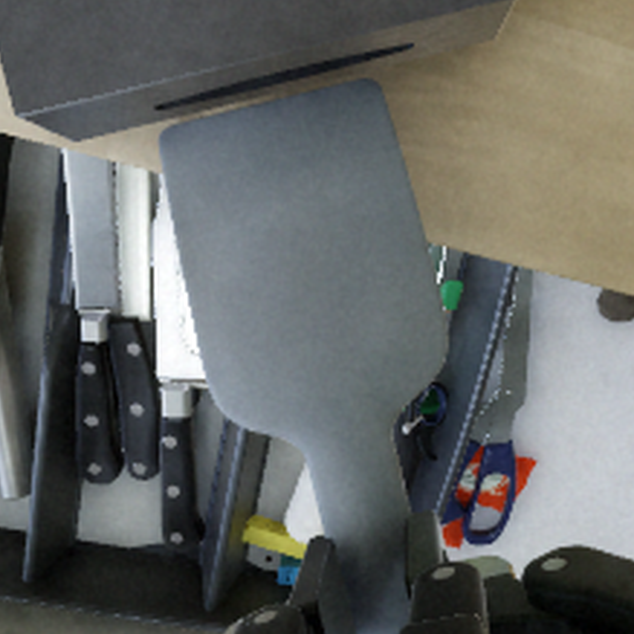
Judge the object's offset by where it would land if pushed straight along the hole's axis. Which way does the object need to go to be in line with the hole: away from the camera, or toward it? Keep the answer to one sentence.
It needs to go toward the camera.
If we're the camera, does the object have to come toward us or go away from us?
toward us
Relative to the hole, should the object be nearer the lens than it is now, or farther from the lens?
Nearer
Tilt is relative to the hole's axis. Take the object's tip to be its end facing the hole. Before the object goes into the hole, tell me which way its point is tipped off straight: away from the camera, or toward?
Away
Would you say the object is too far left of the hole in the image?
Yes
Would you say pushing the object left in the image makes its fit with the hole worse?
Yes
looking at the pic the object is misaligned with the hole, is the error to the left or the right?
to the left
